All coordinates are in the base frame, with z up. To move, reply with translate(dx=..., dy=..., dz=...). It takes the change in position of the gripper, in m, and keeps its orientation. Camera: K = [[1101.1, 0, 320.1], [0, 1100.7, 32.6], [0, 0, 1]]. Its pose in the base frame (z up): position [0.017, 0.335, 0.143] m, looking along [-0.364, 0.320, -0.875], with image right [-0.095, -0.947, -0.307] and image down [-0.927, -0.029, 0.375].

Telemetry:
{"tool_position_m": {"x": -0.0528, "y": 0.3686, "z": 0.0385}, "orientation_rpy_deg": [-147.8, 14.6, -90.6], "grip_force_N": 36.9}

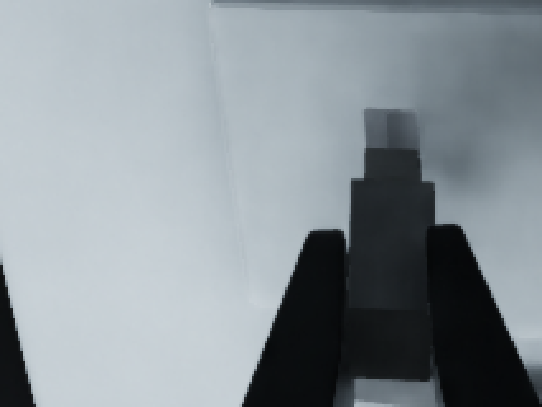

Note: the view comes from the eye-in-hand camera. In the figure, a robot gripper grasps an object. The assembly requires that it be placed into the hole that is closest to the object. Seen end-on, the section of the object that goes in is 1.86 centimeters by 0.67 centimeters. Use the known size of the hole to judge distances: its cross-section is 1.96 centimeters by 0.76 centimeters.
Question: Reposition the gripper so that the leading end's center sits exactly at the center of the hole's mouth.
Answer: translate(dx=-0.0002, dy=0.0016, dz=-0.0096)
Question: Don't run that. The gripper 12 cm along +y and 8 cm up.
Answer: translate(dx=0.0000, dy=0.1200, dz=0.0800)
